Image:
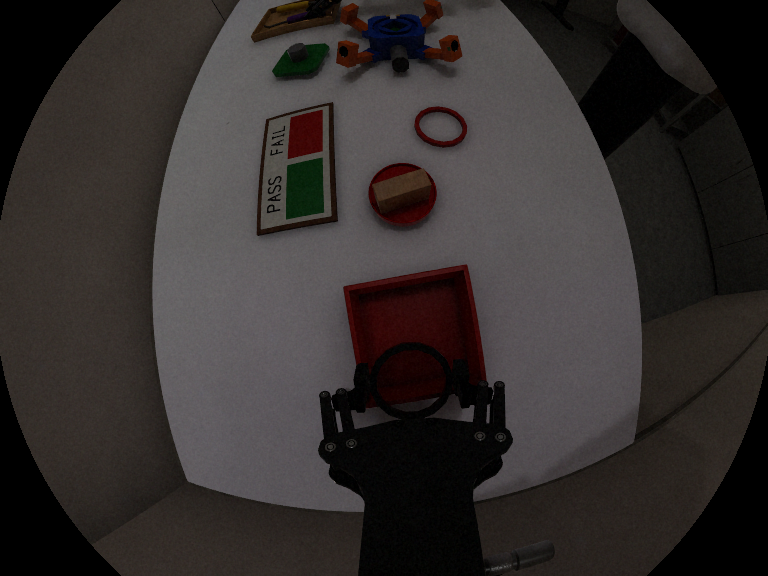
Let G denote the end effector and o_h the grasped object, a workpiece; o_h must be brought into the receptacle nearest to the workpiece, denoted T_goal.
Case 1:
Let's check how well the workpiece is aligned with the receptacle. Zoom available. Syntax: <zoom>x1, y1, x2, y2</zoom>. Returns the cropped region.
<zoom>180, 170, 520, 510</zoom>
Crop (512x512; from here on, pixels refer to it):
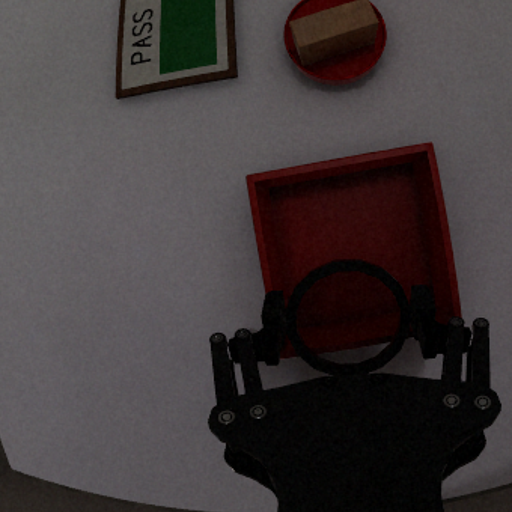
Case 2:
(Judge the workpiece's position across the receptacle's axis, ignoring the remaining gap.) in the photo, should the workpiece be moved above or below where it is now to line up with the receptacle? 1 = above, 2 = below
1
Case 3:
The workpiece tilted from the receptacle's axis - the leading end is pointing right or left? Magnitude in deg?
Hard to tell from this view: somewhere between 9 degrees left and 19 degrees right. I'd look again from closer, or from another side.
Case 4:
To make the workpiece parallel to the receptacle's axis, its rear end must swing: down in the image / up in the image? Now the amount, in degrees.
Can't tell exactly from this view: probably between 17 degrees up and 11 degrees down. I'd look again from closer, or from another side.
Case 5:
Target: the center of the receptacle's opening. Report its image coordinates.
(356, 254)
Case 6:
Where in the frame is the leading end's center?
(348, 318)
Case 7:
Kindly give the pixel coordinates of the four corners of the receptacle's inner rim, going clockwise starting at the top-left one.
(253, 181), (427, 149), (455, 321), (283, 352)
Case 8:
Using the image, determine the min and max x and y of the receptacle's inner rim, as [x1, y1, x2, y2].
[253, 149, 455, 352]
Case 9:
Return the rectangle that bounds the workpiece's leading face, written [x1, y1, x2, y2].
[286, 258, 408, 372]
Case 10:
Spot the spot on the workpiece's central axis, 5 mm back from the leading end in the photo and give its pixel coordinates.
(348, 321)
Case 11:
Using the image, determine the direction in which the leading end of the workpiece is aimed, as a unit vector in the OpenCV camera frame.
[0.07, 0.02, 1.00]
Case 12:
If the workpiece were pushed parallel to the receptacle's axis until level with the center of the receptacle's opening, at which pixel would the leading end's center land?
(347, 315)
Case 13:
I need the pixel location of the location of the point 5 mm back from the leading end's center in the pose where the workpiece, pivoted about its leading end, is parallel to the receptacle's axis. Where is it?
(348, 320)
